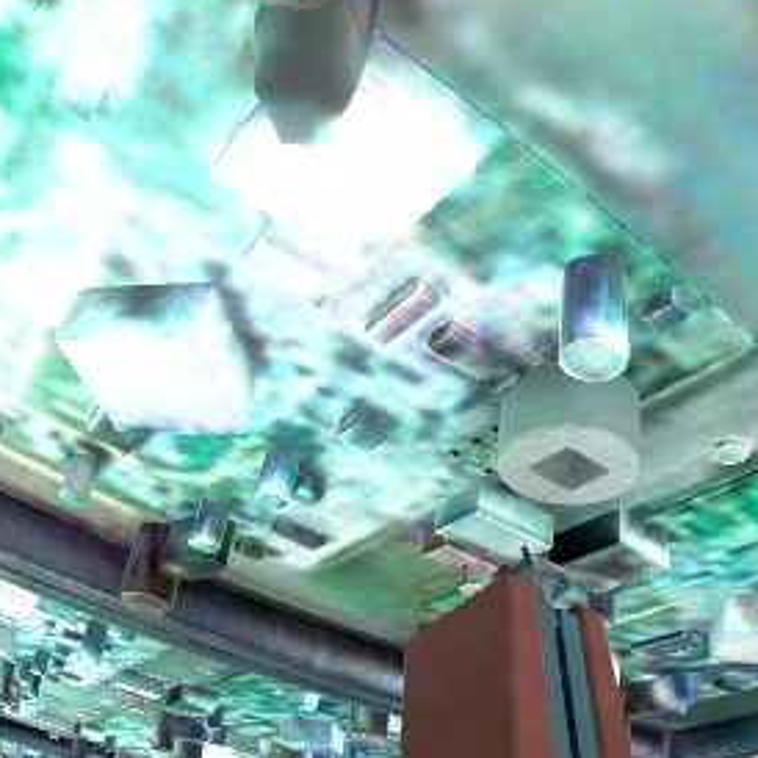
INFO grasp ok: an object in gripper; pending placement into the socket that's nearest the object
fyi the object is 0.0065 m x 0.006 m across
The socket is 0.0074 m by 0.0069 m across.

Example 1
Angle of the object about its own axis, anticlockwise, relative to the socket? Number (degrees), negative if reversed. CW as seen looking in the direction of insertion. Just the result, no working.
0.6
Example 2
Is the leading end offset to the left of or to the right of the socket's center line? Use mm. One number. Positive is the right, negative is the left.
-4
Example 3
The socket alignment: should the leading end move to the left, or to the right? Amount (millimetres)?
4 mm right
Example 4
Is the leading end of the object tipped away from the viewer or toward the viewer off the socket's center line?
Away
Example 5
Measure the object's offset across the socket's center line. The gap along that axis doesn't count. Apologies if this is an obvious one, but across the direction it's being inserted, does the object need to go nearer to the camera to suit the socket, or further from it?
nearer
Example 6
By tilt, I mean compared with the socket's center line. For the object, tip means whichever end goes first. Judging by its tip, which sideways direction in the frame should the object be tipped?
Right
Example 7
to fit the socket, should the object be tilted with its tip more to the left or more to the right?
right
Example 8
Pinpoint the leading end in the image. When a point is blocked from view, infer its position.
[530, 564]
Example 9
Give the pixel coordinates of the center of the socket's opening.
[569, 470]
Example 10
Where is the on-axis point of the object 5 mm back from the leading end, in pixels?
[537, 594]
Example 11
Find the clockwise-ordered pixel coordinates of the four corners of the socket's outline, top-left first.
[526, 468], [568, 446], [611, 471], [570, 491]
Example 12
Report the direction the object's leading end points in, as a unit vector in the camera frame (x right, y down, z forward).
[-0.20, -0.65, 0.73]
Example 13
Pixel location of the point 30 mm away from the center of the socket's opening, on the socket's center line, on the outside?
[564, 722]
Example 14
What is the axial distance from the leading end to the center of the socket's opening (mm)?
6
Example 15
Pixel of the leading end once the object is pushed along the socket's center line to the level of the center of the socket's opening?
[532, 524]
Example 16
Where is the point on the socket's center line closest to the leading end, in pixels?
[568, 514]
